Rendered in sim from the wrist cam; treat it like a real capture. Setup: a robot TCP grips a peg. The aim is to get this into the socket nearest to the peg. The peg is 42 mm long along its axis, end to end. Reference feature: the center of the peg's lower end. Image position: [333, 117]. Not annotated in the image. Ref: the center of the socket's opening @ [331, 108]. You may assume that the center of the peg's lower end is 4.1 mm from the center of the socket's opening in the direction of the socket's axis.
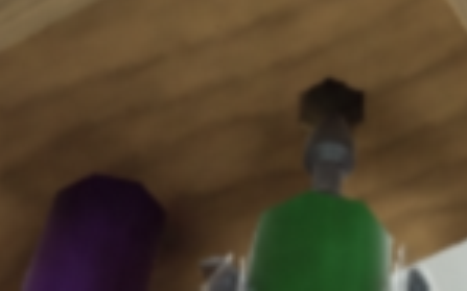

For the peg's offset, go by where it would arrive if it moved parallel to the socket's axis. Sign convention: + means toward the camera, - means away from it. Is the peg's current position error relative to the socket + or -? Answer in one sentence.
The error is +.
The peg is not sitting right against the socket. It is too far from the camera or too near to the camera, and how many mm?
Too near to the camera, by 2.3 mm.
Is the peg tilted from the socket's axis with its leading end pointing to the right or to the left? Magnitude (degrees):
right, 1 deg
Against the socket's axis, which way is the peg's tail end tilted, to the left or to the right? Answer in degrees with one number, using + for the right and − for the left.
-1
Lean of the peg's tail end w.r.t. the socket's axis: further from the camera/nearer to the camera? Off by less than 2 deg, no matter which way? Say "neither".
neither
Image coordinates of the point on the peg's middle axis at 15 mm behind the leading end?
[321, 234]
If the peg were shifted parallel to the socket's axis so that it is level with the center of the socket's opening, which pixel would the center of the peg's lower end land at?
[335, 90]
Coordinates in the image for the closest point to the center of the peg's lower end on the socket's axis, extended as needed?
[329, 136]
